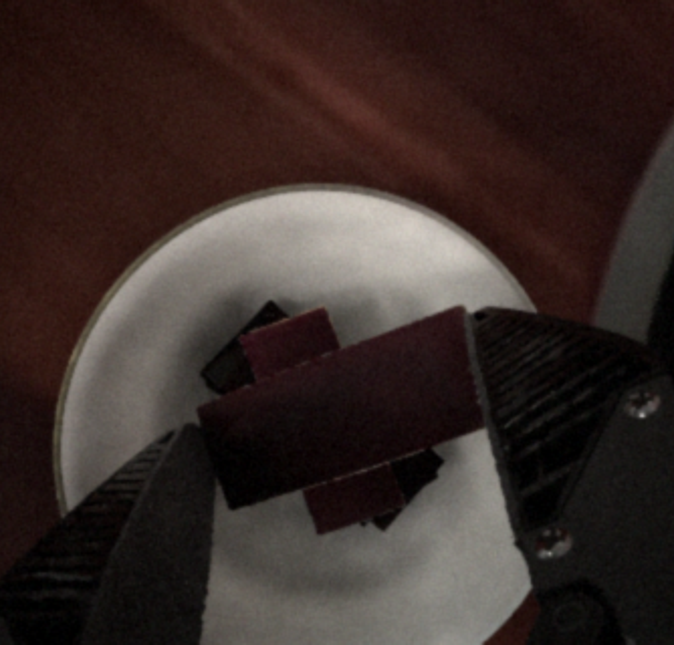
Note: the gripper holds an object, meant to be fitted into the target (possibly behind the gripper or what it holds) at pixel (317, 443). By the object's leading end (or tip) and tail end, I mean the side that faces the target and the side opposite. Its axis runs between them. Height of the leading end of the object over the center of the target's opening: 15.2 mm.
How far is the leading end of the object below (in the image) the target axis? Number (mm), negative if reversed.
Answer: -7.8
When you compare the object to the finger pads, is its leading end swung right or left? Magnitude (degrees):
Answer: Unclear from this view: probably between 27° left and 14° right. A closer look or another angle would help.
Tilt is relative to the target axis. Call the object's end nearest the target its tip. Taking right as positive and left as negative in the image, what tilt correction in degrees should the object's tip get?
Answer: -15°
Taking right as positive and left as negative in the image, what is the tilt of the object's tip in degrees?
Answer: 15°
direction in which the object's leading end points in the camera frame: [0.19, -0.06, 0.98]
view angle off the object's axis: 16°
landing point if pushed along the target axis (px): (344, 406)
